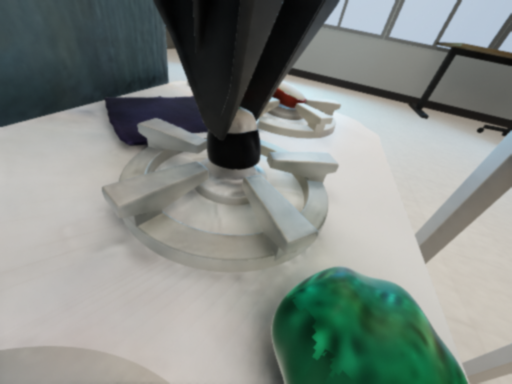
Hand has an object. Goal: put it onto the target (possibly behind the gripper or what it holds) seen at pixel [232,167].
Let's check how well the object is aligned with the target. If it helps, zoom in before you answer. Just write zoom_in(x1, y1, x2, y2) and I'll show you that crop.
zoom_in(150, 90, 290, 230)
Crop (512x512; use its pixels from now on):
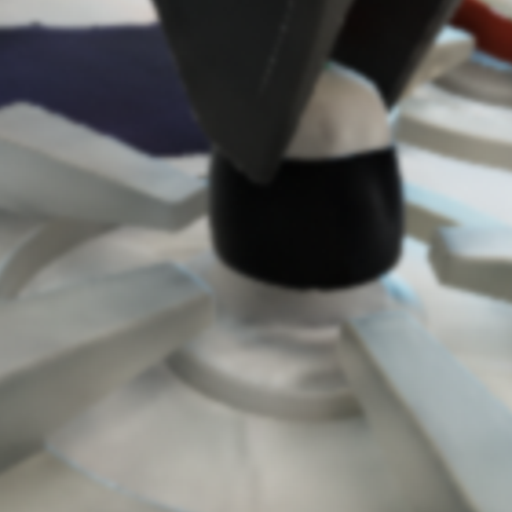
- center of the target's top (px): (301, 285)

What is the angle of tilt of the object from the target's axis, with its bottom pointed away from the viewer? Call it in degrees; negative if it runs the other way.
-9

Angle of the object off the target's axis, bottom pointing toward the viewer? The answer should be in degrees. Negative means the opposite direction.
9
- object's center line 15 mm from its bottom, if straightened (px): (312, 166)

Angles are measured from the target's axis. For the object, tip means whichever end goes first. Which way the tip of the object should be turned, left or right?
It should be turned to the left.

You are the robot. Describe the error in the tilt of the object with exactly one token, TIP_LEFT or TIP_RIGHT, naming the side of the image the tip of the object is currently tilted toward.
TIP_RIGHT

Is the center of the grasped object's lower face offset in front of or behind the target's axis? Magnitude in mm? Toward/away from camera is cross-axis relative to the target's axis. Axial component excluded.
6.3 mm in front

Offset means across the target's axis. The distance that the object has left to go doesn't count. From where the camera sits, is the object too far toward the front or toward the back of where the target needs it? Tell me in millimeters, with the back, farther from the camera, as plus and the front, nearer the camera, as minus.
-6.3 mm
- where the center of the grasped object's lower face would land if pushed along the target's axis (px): (296, 304)

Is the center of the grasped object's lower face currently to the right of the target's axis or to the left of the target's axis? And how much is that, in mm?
0.5 mm left
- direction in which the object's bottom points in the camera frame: [-0.05, 0.86, 0.50]
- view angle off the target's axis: 57 deg
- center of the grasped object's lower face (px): (302, 252)
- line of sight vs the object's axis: 68 deg
